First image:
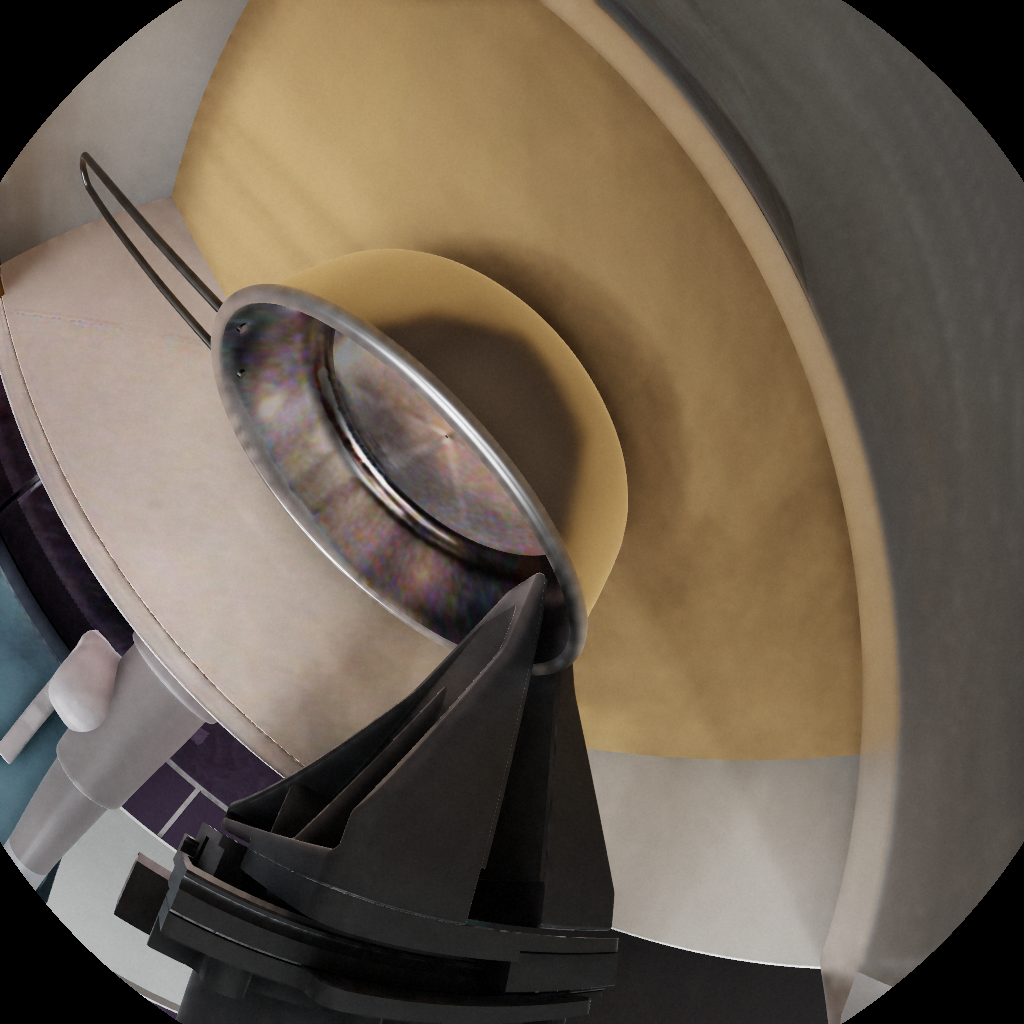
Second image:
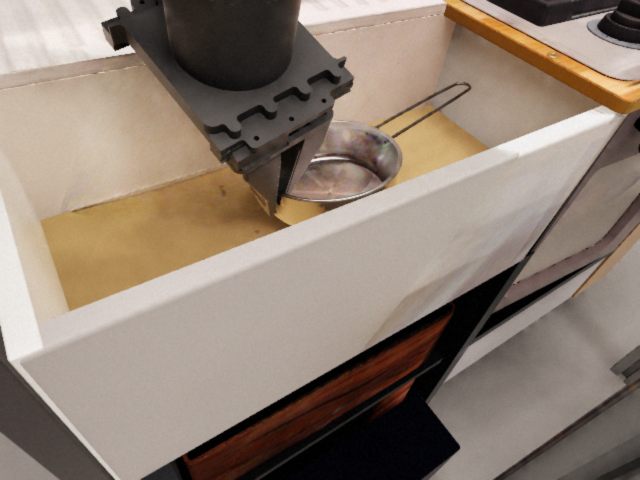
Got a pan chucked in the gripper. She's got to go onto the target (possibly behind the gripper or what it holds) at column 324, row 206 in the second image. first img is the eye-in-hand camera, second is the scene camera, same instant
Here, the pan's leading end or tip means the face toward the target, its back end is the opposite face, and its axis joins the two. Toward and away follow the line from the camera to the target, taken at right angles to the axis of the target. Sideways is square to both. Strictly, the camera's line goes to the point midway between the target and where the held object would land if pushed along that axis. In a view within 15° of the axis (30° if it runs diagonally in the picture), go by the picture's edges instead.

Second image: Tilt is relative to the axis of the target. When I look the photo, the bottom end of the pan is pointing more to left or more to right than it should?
right

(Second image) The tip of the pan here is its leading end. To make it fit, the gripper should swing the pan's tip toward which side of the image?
Left

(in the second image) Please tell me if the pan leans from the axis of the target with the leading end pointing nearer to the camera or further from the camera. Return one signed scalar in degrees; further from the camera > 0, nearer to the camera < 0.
-4.1

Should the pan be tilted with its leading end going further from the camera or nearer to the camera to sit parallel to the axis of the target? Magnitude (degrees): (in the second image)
Further, 4.1°

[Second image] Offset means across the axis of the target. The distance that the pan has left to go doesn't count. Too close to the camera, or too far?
Too far.
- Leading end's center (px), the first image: [448, 434]
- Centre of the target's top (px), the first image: [481, 420]
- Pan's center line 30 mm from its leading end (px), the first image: [360, 519]
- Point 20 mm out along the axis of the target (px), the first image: [435, 458]
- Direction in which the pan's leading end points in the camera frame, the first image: [0.53, -0.66, 0.53]
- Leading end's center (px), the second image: [328, 193]
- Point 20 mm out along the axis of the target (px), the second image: [327, 185]
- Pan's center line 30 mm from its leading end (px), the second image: [326, 157]
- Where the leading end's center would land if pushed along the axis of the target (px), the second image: [327, 205]
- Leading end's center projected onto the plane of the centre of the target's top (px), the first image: [475, 413]
